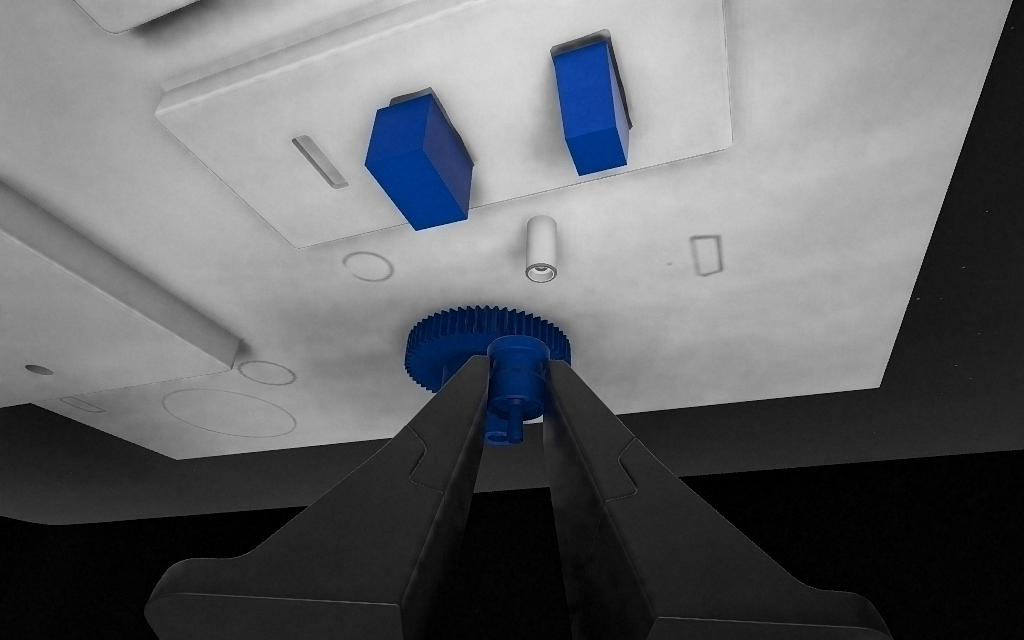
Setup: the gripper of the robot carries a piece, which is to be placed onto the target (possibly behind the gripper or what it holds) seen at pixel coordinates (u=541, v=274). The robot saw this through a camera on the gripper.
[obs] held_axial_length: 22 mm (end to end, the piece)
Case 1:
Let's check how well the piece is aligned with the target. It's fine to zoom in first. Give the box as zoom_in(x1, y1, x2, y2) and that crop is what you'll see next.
zoom_in(350, 180, 680, 510)
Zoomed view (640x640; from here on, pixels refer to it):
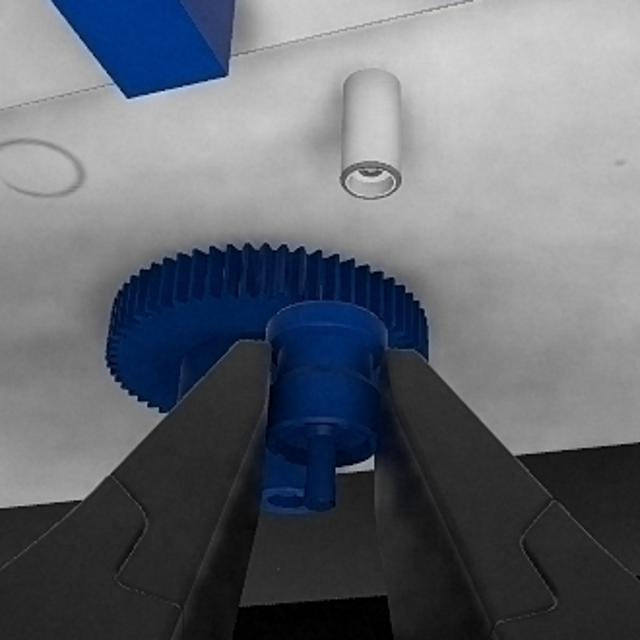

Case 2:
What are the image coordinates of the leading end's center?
(326, 329)

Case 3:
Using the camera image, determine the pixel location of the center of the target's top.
(370, 183)

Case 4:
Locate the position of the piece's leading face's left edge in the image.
(266, 327)

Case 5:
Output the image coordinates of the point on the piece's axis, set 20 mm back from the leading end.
(320, 486)

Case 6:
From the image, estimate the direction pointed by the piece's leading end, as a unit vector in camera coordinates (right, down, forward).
[0.04, -0.84, 0.54]

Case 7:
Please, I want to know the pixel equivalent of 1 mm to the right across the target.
7.3

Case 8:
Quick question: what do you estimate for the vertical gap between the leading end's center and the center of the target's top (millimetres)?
26.6 mm

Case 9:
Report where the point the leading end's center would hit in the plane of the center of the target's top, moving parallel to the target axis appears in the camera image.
(333, 152)

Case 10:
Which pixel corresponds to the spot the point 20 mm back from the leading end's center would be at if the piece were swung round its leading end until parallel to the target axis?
(321, 488)

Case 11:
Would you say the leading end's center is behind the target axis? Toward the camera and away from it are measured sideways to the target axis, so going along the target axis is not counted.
No

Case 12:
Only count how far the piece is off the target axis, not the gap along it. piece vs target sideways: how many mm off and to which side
5.1 mm, left

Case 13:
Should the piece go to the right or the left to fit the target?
It should go to the right.
